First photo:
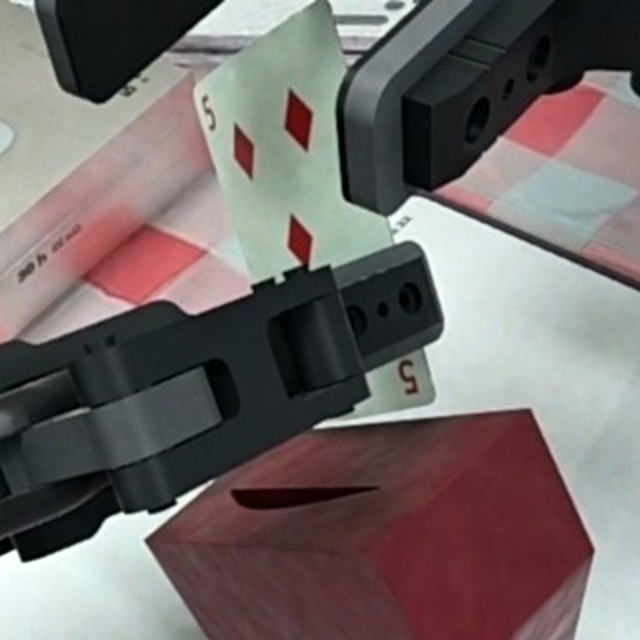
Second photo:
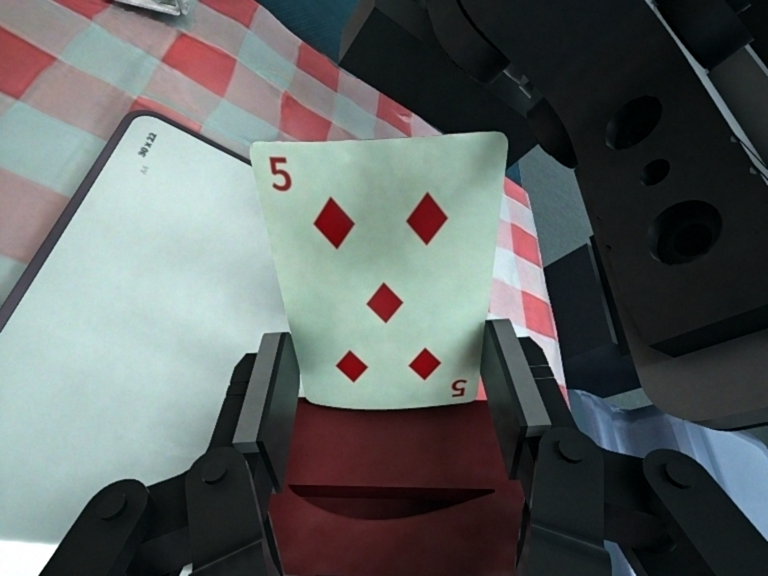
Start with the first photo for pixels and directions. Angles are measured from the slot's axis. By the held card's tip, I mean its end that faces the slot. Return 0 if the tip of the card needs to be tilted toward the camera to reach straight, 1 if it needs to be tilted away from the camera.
1
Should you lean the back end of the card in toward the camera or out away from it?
toward
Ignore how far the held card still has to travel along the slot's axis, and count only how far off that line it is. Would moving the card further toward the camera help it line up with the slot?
Yes
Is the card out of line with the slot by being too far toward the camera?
No
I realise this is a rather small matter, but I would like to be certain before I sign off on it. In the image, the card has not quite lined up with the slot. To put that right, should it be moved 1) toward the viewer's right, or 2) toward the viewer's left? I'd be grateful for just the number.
2
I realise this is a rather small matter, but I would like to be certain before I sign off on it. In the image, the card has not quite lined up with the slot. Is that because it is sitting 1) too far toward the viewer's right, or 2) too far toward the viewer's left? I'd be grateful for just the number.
1
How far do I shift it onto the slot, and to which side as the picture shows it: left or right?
24.2 mm to the left
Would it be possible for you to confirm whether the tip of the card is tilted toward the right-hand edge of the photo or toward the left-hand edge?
It is tilted toward the left-hand edge.
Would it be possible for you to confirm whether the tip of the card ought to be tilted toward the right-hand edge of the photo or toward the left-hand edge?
It ought to be tilted toward the right-hand edge.
